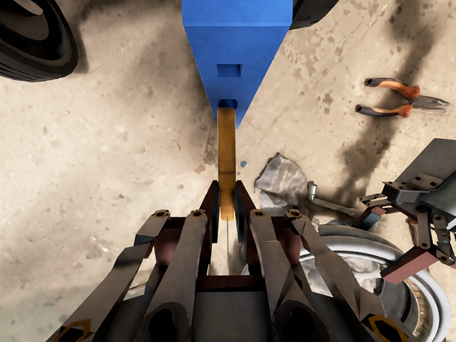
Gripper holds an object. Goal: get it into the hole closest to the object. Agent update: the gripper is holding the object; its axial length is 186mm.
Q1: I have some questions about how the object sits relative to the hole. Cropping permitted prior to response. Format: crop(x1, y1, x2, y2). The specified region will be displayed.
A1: crop(130, 40, 330, 240)
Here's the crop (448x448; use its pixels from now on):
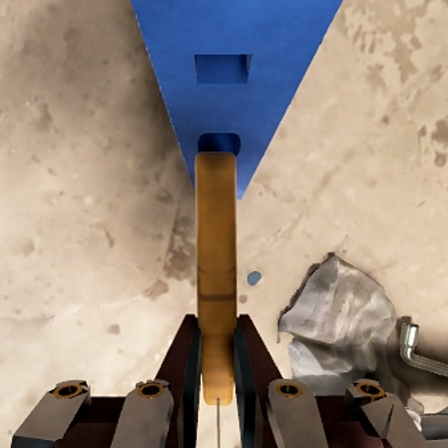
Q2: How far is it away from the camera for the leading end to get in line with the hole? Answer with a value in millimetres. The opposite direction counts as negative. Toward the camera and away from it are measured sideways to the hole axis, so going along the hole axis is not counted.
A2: 3.5
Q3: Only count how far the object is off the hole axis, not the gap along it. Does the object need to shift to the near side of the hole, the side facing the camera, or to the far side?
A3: far
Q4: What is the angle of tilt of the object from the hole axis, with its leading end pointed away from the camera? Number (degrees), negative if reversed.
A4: 6
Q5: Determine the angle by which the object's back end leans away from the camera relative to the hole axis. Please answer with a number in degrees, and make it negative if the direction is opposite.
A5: -6
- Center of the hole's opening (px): (219, 148)
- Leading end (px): (215, 156)
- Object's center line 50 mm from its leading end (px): (216, 277)
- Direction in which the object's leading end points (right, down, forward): [-0.01, -1.00, -0.03]
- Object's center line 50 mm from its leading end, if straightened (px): (216, 277)
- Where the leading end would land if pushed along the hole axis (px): (215, 146)
